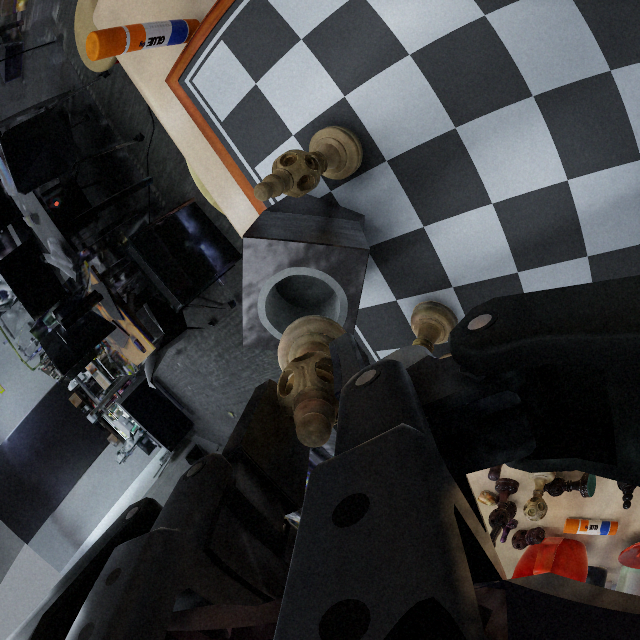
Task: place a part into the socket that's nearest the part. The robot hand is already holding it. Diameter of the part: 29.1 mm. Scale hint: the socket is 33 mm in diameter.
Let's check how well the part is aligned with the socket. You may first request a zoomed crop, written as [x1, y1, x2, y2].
[170, 230, 560, 620]
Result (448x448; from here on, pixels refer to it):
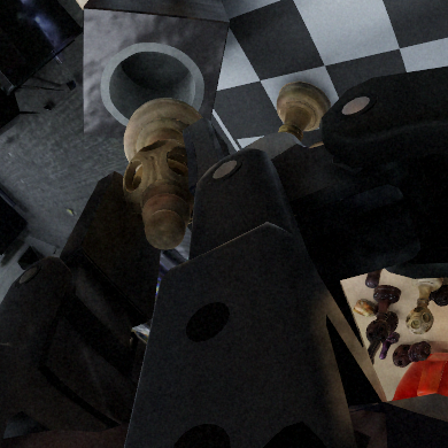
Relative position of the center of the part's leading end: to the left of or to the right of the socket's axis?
Right
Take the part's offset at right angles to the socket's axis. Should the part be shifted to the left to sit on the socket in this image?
Yes
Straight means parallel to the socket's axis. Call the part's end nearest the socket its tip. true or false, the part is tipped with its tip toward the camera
false
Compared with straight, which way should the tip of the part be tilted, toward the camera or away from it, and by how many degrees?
Toward the camera, 19.7°
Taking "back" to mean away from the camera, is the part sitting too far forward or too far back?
too far back
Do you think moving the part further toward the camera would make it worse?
No
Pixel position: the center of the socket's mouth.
(151, 91)
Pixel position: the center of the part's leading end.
(166, 136)
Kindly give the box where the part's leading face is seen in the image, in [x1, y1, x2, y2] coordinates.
[126, 97, 206, 174]
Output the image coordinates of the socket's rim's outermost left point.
(108, 87)
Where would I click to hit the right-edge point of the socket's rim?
(195, 94)
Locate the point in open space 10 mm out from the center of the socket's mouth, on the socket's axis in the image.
(150, 104)
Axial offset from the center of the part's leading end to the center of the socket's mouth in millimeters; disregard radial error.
17.3 mm
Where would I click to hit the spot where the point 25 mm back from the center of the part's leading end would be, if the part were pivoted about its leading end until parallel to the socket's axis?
(164, 185)
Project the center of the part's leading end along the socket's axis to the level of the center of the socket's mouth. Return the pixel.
(167, 110)
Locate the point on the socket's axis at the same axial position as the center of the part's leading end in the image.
(148, 115)
